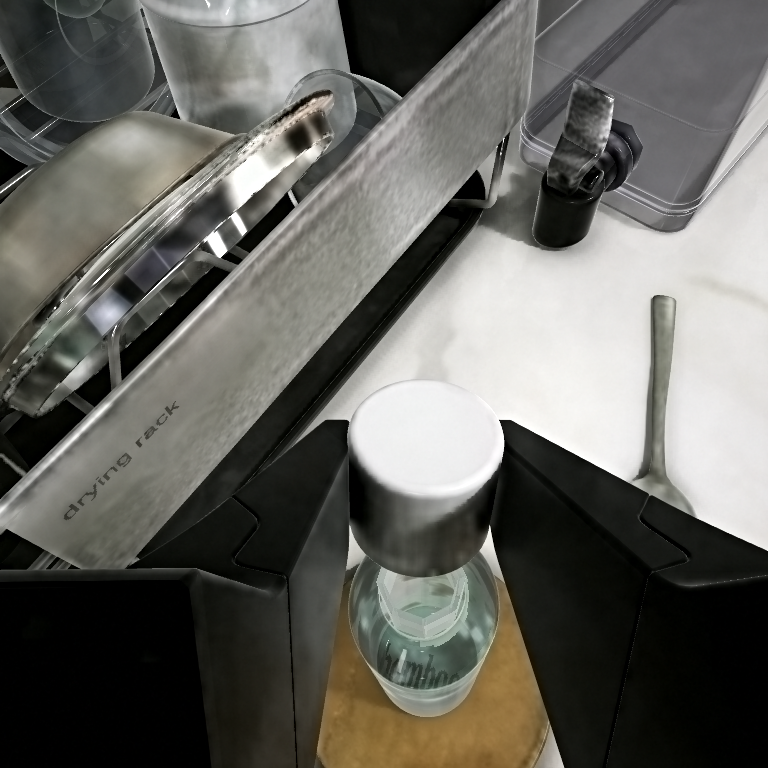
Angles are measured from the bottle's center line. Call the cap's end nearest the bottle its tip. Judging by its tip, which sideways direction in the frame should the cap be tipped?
Right
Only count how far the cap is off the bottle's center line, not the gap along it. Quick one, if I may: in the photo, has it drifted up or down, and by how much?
Up, 3.7 mm
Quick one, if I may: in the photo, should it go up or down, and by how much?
Down, 3.7 mm
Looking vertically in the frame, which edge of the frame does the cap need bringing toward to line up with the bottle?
The bottom edge
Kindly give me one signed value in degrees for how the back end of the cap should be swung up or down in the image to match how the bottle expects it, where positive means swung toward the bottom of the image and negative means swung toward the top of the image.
+17°
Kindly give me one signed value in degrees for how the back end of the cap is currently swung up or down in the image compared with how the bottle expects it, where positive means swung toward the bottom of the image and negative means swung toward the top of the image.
-17°
